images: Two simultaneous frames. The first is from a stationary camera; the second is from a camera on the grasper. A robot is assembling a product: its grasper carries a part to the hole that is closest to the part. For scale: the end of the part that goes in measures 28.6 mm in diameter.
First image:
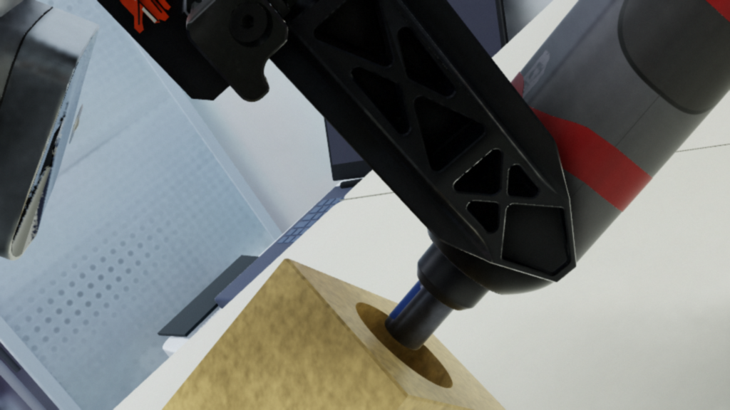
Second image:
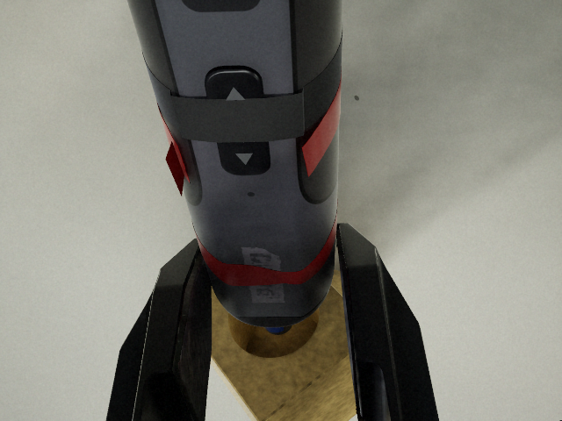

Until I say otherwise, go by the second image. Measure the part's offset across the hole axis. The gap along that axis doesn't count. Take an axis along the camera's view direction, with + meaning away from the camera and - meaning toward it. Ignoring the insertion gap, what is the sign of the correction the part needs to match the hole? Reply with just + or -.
+
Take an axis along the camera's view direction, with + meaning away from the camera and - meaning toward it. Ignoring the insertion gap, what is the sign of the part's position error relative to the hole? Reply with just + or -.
-
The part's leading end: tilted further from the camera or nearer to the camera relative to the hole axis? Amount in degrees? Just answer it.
further, 5 degrees
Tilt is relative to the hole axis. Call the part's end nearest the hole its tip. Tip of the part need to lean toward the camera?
Yes
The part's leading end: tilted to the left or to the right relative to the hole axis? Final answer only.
left
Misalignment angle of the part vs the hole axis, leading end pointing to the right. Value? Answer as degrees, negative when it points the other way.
-6
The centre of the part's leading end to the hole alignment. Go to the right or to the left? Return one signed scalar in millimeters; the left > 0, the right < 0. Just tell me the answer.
0.9
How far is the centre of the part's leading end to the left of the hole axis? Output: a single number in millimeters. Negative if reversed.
-0.9
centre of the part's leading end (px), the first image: (401, 335)
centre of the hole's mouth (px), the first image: (404, 344)
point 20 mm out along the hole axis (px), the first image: (457, 281)
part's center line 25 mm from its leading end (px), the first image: (468, 258)
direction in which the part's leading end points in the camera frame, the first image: [-0.61, 0.75, 0.25]
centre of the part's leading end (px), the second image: (278, 320)
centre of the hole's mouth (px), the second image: (273, 315)
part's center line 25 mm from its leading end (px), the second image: (273, 283)
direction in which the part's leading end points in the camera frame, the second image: [0.05, 0.58, 0.82]
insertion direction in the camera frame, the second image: [0.17, 0.61, 0.77]
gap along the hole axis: 1.7 mm
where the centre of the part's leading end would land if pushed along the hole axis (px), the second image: (278, 322)
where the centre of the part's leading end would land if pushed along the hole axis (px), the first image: (396, 340)
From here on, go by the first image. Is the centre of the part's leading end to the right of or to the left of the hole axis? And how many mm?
left, 1.9 mm
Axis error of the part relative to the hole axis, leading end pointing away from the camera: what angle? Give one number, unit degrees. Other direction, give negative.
8
